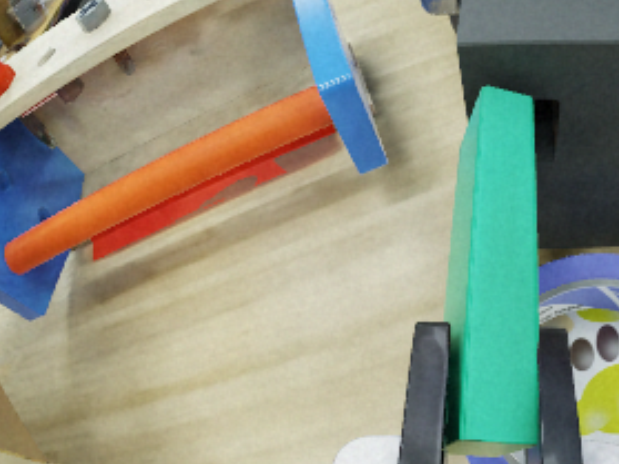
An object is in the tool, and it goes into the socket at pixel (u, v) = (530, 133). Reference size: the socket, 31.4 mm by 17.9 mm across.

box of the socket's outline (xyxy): [500, 99, 560, 163]
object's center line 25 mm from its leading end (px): (491, 193)
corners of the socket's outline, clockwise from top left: (500, 100), (560, 99), (555, 162), (504, 163)
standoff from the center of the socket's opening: 6.6 mm
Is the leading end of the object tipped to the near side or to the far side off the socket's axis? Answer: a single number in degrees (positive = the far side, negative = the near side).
+3
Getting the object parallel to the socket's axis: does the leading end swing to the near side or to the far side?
near side
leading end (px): (494, 125)
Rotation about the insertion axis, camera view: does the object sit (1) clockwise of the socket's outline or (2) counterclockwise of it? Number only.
1
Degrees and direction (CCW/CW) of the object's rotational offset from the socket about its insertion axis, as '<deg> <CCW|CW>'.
19 CW
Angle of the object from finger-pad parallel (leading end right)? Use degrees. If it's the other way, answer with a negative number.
+1
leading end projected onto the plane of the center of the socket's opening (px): (494, 108)
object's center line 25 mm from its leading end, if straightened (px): (492, 196)
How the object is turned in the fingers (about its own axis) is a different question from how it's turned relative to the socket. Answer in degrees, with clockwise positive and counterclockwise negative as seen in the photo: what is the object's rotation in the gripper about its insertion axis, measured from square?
+13°
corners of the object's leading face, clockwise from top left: (482, 83), (535, 96), (504, 160), (458, 150)
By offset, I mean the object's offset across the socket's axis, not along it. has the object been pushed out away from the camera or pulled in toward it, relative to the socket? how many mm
pulled in toward the camera, 11.8 mm
